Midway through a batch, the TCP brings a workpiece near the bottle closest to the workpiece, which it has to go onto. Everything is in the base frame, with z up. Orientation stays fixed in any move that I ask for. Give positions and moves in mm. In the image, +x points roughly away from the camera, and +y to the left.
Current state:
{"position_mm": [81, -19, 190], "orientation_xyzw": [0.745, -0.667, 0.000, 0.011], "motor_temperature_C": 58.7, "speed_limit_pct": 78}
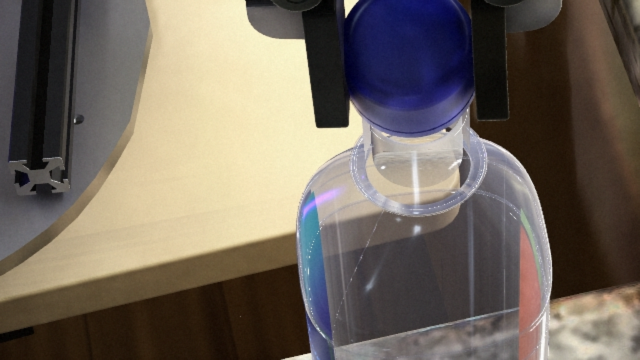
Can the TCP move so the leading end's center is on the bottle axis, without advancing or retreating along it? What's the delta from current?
[0, -1, 0]
